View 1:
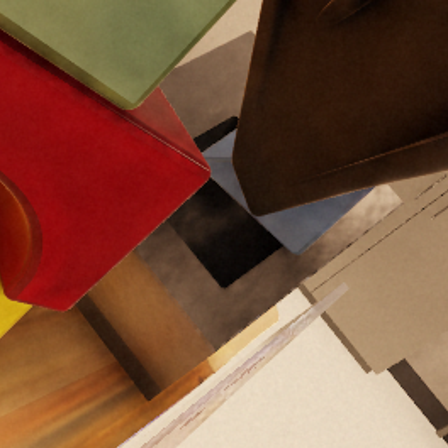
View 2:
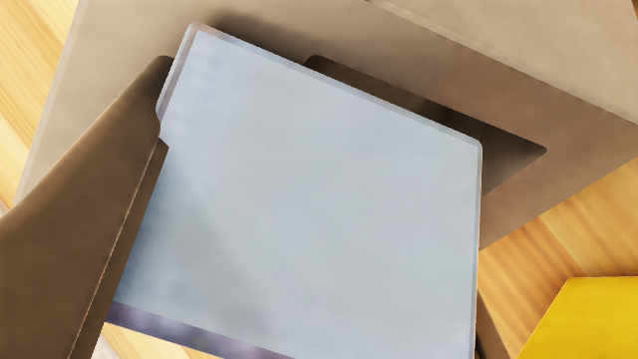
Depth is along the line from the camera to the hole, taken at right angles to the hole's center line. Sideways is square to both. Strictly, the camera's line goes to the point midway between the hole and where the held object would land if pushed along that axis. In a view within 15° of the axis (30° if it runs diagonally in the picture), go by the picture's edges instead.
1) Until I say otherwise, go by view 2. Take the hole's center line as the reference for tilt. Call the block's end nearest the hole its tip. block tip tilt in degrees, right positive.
8

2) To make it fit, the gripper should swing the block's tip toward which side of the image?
Left

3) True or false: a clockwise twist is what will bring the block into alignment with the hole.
True

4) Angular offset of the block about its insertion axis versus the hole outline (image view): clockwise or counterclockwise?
counterclockwise

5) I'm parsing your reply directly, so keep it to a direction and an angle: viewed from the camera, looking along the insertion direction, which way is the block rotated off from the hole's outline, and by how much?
counterclockwise 6°

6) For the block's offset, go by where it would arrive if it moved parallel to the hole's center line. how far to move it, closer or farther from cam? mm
farther, 8.2 mm

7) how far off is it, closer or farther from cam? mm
closer, 8.2 mm

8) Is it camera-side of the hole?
Yes.

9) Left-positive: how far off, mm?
8.2 mm

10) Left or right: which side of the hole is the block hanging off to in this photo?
left

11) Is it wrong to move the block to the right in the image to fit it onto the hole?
No
